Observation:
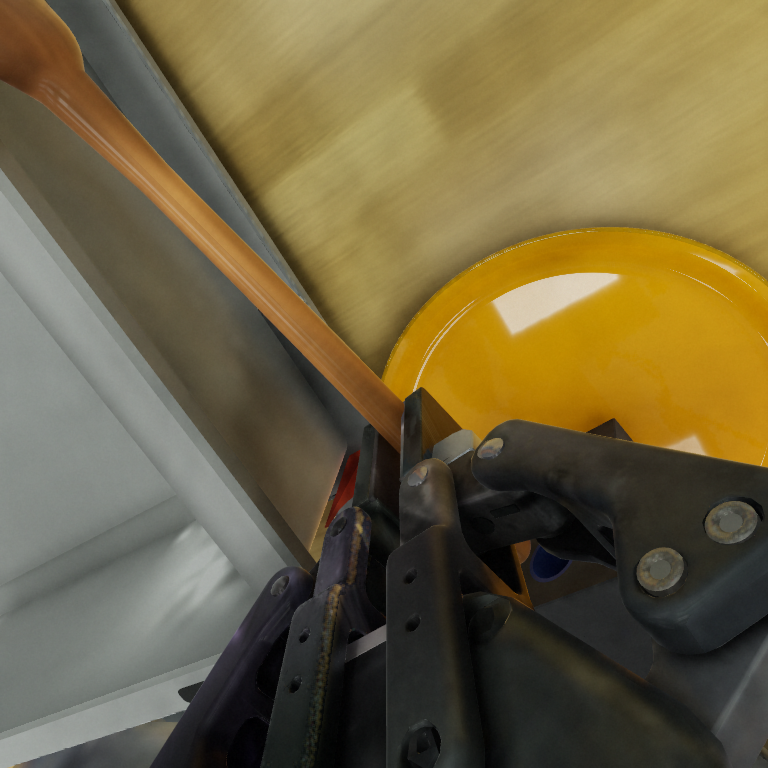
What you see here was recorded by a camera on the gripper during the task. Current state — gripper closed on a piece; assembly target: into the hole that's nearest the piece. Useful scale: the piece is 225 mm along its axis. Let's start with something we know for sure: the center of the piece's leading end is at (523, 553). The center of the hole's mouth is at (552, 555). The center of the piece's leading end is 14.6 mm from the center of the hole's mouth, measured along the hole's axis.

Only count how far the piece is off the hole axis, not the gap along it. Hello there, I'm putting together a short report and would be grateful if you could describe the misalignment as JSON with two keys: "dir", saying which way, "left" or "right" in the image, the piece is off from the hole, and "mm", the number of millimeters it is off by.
{"dir": "left", "mm": 7}
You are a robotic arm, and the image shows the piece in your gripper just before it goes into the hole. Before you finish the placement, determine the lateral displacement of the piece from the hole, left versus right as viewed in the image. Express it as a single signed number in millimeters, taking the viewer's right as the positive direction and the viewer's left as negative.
-7 mm
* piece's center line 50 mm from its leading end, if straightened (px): (419, 437)
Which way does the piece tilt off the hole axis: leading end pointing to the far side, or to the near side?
far side
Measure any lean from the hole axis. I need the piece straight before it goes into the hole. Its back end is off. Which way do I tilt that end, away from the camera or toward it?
Away from the camera.
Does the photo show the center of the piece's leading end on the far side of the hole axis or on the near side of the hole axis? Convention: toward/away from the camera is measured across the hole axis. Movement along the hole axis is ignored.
near side
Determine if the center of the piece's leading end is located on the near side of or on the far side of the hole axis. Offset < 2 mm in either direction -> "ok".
near side
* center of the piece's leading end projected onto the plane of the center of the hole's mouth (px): (551, 585)
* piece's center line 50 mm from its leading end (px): (421, 451)
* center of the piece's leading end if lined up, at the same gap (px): (525, 525)
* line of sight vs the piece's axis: 50°
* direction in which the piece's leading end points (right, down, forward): [0.65, 0.68, 0.34]
